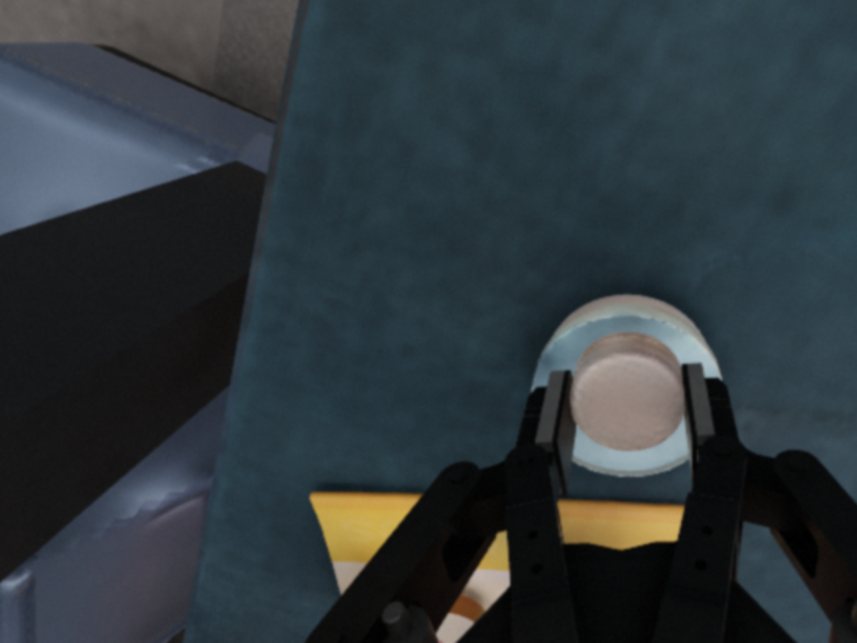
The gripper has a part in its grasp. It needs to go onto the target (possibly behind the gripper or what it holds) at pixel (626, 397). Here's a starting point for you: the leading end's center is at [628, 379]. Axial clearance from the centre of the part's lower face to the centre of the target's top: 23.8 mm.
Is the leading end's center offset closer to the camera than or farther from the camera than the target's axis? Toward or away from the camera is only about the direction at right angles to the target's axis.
Closer
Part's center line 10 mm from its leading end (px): [627, 394]
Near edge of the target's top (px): [628, 311]
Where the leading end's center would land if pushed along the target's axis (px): [628, 347]
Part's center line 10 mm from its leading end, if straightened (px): [627, 395]
